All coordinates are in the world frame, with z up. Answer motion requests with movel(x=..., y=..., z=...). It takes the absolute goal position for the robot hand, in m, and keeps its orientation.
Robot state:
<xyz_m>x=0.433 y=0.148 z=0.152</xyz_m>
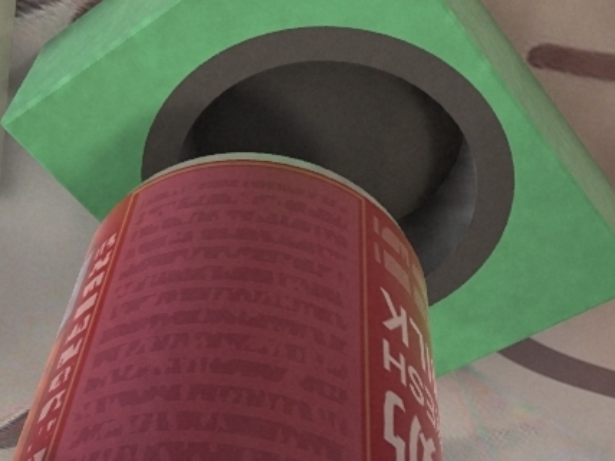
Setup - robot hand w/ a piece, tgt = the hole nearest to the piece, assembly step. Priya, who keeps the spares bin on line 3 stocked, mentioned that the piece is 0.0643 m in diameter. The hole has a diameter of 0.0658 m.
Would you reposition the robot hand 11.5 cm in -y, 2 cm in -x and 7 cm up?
movel(x=0.413, y=0.033, z=0.222)

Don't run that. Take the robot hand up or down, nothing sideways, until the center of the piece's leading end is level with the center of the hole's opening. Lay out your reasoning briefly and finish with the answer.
Now at x=0.433 y=0.148 z=0.152
Move by x=0.000 y=0.000 z=-0.034
x: 0.433 + 0.000 = 0.433
y: 0.148 + 0.000 = 0.148
z: 0.152 - 0.034 = 0.118
Answer: movel(x=0.433, y=0.148, z=0.118)
